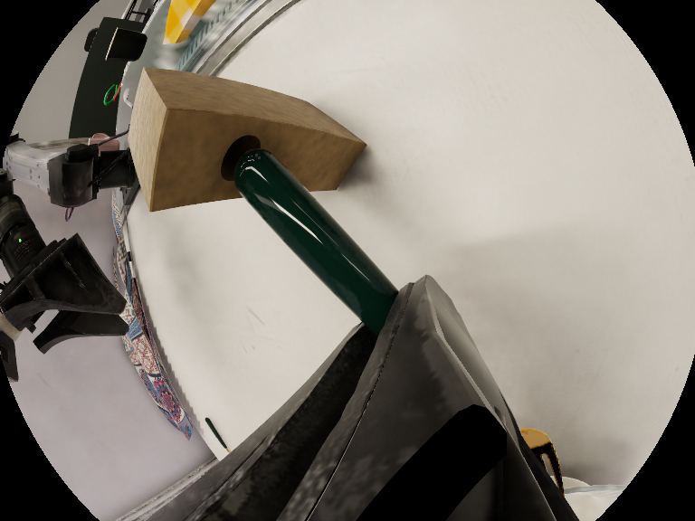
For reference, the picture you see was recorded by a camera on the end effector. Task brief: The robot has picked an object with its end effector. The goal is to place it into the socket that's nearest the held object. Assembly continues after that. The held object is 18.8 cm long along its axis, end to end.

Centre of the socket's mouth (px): (240, 158)
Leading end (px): (243, 160)
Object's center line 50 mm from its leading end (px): (369, 295)
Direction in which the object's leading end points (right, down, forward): [-0.68, -0.73, 0.01]
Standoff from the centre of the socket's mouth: 1.7 mm
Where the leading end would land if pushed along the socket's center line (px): (240, 157)
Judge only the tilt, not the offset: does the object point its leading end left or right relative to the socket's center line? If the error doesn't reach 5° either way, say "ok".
ok
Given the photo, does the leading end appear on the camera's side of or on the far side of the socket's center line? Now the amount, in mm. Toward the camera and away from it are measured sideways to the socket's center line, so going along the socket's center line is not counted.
Camera's side, 0.6 mm
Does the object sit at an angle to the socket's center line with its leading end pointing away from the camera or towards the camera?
Towards
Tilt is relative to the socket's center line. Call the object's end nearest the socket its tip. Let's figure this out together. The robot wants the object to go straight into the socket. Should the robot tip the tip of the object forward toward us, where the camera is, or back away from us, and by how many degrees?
Back away from us, 11 degrees.
